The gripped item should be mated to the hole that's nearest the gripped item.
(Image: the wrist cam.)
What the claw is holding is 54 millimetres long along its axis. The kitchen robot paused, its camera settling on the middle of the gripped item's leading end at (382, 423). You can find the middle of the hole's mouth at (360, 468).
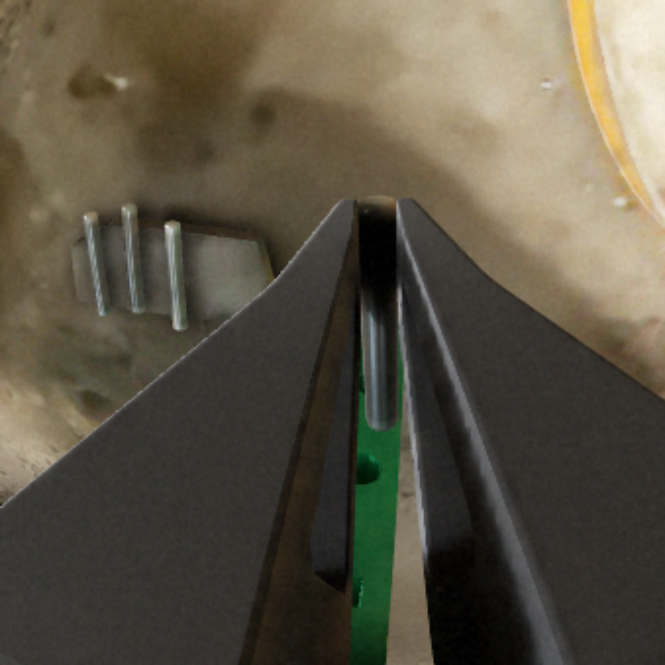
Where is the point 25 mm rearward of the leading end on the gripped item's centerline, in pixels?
(380, 336)
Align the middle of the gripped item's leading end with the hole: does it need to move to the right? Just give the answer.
no
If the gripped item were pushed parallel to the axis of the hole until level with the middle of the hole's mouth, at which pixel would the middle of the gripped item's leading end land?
(374, 478)
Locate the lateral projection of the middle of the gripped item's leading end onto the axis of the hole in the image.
(366, 413)
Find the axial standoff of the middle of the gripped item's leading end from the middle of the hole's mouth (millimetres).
21 mm
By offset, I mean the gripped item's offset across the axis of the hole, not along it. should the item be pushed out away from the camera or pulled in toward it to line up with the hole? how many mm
pushed out away from the camera, 3 mm
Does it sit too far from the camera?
No.
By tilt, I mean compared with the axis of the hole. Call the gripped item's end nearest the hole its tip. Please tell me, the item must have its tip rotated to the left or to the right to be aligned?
To the left.
